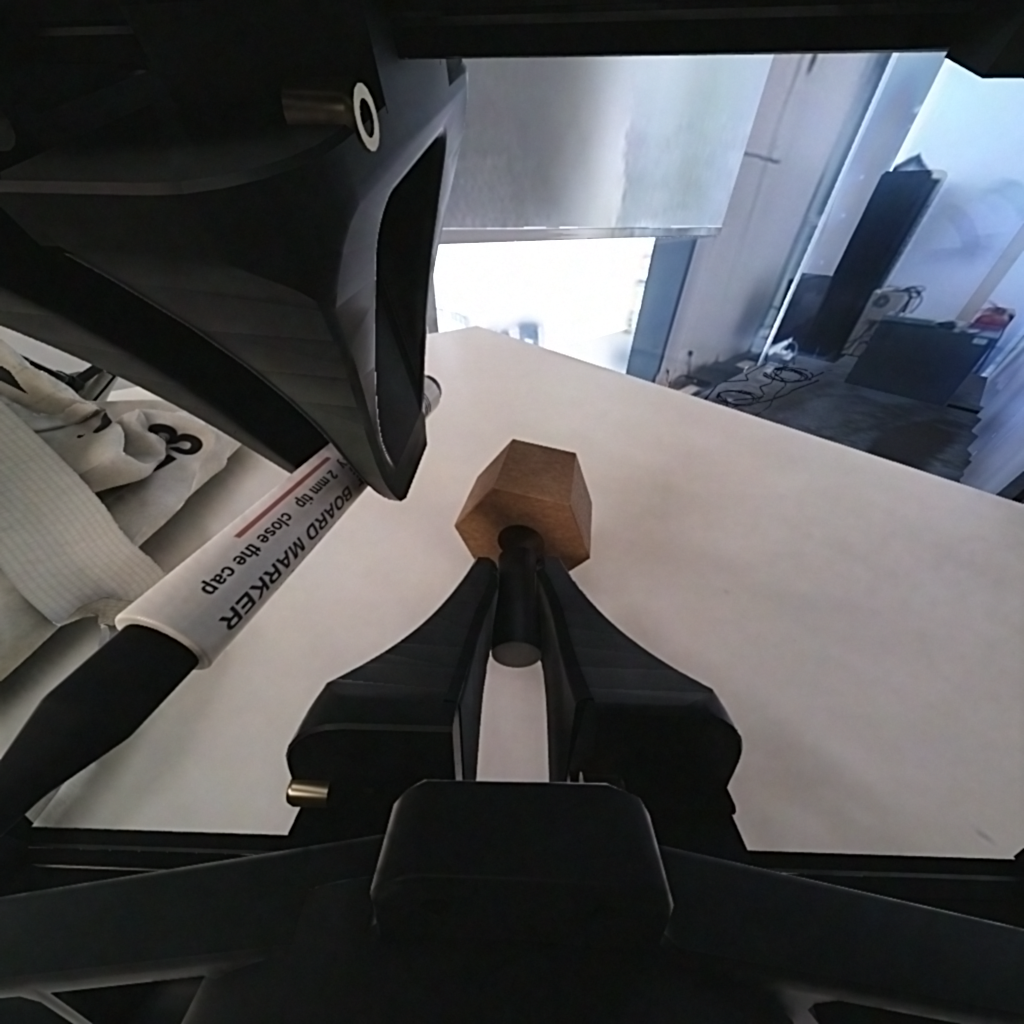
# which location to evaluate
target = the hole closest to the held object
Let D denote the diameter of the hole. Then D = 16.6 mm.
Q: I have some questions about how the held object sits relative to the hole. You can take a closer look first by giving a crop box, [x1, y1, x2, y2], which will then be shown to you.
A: [430, 520, 630, 720]
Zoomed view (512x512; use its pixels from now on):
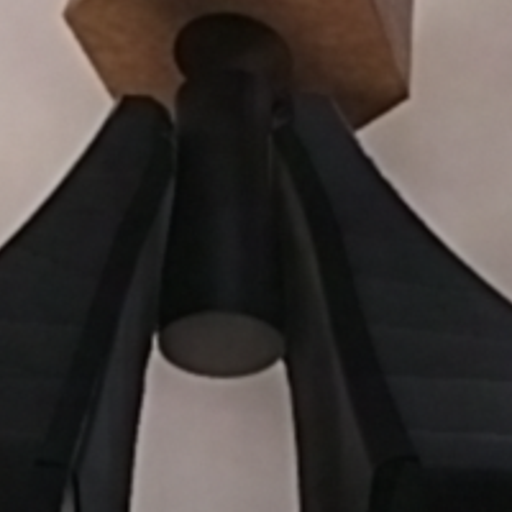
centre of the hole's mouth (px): [232, 59]
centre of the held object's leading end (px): [226, 103]
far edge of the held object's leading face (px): [218, 138]
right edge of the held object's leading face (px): [278, 110]
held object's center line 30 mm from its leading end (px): [222, 301]
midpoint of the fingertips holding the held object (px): [223, 156]
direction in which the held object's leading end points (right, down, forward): [0.03, -0.64, 0.77]
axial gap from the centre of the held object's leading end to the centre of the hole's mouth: 3.1 mm
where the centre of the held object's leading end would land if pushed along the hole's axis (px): [230, 87]
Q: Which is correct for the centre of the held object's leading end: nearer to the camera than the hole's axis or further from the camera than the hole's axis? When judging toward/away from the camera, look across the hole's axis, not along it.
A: further
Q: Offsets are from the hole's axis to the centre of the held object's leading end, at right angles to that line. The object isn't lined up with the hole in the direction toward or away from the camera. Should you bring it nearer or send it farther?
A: Nearer
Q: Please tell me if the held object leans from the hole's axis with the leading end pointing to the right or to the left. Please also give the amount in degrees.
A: left, 9°
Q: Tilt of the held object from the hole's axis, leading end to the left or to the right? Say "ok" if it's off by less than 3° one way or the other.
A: left
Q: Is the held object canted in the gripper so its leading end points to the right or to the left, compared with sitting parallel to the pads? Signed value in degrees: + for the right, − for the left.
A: 0
